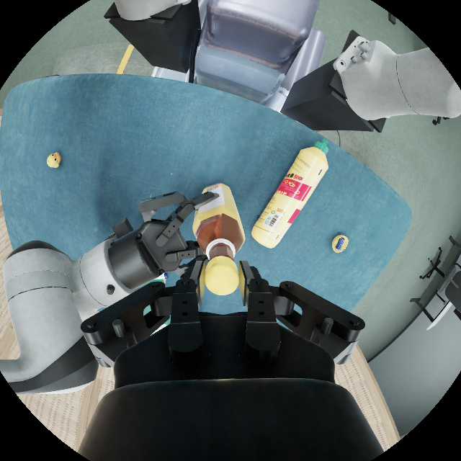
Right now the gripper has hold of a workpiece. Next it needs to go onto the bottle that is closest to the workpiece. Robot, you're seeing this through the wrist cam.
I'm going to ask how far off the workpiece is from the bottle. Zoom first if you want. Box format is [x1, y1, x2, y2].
[170, 230, 270, 330]
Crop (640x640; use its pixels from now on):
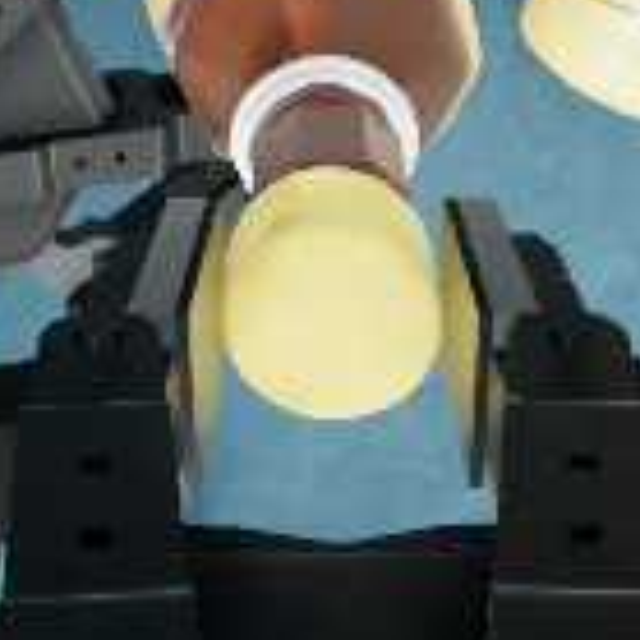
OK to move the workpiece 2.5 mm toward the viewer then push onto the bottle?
No. Swing the workpiece's rear end 15 degrees away from the viewer, pivoting on its leading end. Then make that move, and guide it straight on.
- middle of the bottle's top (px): [329, 221]
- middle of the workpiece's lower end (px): [333, 263]
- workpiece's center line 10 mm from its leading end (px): [334, 294]
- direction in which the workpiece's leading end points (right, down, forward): [-0.06, -0.21, 0.97]
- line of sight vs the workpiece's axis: 25 degrees
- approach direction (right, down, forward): [-0.08, -0.45, 0.89]
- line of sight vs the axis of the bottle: 37 degrees
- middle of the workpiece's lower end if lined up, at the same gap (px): [331, 249]
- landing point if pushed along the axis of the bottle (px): [331, 234]
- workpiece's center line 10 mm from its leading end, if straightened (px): [336, 309]
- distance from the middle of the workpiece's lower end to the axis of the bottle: 2.5 mm
